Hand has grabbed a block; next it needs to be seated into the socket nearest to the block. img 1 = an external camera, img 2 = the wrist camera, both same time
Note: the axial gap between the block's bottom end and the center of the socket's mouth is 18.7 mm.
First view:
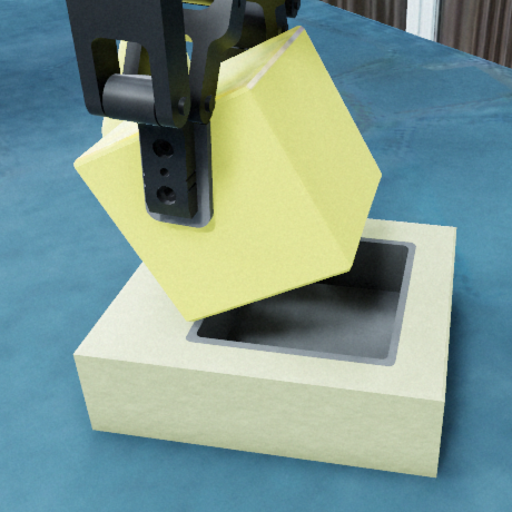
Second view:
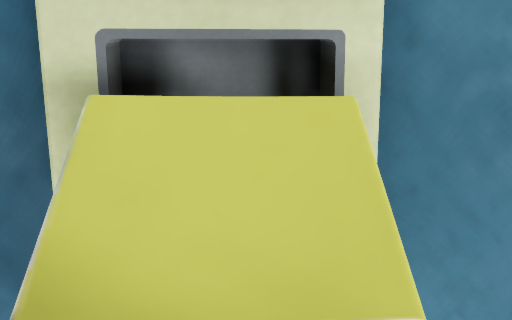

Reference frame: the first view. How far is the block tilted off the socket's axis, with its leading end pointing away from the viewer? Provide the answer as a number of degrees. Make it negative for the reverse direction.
-9
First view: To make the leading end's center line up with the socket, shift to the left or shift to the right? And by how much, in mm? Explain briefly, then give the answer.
Leading end at [292, 245], socket at [312, 286]
Gap along the axis ≈ 18.7 mm
Pushed straight in, it lands at [294, 283]
Its miss has a component of 17.8 px to the left
Scale that way ≈ 2.47 px/mm
Offset = 17.8 / 2.47 = 7.2 mm
So: right, 7.2 mm
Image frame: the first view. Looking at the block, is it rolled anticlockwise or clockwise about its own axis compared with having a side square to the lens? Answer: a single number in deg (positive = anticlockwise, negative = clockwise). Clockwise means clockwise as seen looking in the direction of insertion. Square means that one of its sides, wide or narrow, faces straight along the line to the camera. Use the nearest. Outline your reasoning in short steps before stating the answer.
Across its leading end, its midline runs from [220, 270] to [370, 218]
Square to the camera, that would run from [215, 292] to [367, 200]
So it's rolled about 29° clockwise
So: -29
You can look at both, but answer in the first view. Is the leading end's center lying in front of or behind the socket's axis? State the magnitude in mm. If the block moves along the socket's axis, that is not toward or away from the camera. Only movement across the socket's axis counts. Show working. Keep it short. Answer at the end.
The first view: leading end at [292, 245], socket at [312, 286]
The second view: leading end at [223, 187], socket at [224, 149]
Let g be the gap along the axis, d the offset away from the first view's camera, and s the offset to the right in the first view
s ≈ -7.2 mm
In the first view it looks 16.3 mm out along the axis: 0.79 g + 0.61 d + 0.01 s = 16.3
In the second view it looks -1.2 mm across the axis (right is positive): -0.98 d - 0.19 s = -1.2
Solving: g = 18.7 mm, d = 2.6 mm
So: behind, 2.6 mm
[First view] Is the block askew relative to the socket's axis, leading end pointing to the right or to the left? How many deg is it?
right, 26 deg
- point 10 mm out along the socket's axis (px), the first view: [311, 266]
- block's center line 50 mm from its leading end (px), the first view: [227, 137]
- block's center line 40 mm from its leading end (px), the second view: [223, 299]
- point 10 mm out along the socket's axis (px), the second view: [224, 156]
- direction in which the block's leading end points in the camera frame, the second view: [-0.05, -0.66, 0.75]
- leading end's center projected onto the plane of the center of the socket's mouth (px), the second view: [222, 171]
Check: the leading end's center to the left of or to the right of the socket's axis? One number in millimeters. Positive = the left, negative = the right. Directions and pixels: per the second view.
0.7
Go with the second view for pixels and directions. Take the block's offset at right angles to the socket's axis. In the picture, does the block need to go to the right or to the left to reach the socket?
It needs to go to the right.
